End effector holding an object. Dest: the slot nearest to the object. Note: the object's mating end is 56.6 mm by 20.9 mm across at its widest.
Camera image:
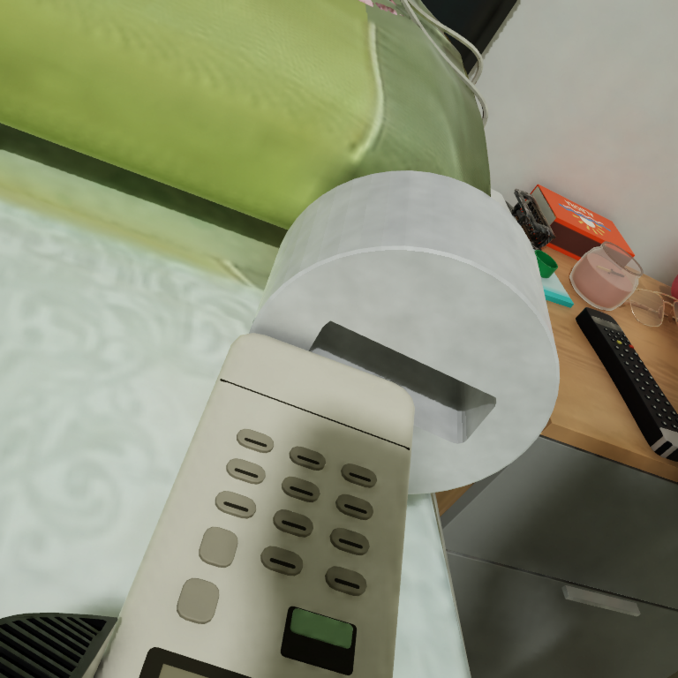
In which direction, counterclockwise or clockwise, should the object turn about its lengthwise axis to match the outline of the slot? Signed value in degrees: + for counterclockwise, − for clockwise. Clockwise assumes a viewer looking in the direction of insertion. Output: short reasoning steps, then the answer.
Across its leading end, its midline runs from (242, 351) to (394, 406)
Matched to the slot, that would run from (245, 345) to (390, 411)
So it's rolled about 6° counterclockwise
Final answer: -6
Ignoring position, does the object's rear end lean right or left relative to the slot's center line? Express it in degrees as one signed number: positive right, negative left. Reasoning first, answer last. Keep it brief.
Leading end at (319, 379)
50 mm back along its center line: (289, 504)
If it were straight, that would be at (293, 503)
The difference has a component of 3.6 px left
At about 4.0 px/mm, that's 3.6 / 4.0 = 0.9 mm
Its rear end leans asin(0.9 / 50) = 1° that way, so its leading end points right
Final answer: -1
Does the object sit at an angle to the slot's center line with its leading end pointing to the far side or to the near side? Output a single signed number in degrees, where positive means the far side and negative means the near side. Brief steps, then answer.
Leading end at (319, 379)
50 mm back along its center line: (289, 504)
If it were straight, that would be at (293, 503)
The difference has a component of 1.6 px to the far side
At about 2.72 px/mm, that's 1.6 / 2.72 = 0.6 mm
Its rear end leans asin(0.6 / 50) = 1° that way, so its leading end points to the near side
Final answer: -1
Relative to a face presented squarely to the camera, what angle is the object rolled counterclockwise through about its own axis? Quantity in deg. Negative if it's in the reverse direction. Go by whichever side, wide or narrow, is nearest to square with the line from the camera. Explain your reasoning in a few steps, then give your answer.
Across its leading end, its midline runs from (242, 351) to (394, 406)
Square to the camera, that would run from (240, 360) to (398, 397)
So it's rolled about 9° clockwise
Final answer: -9
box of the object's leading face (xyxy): [234, 326, 407, 428]
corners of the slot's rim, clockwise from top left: (327, 319), (500, 399), (461, 446), (295, 372)
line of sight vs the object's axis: 40°
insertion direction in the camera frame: [0.11, -0.58, 0.81]
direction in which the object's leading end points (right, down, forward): [0.13, -0.58, 0.80]
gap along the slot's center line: 1.7 mm
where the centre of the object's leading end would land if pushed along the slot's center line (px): (320, 375)
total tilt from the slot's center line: 1°
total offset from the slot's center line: 23.8 mm
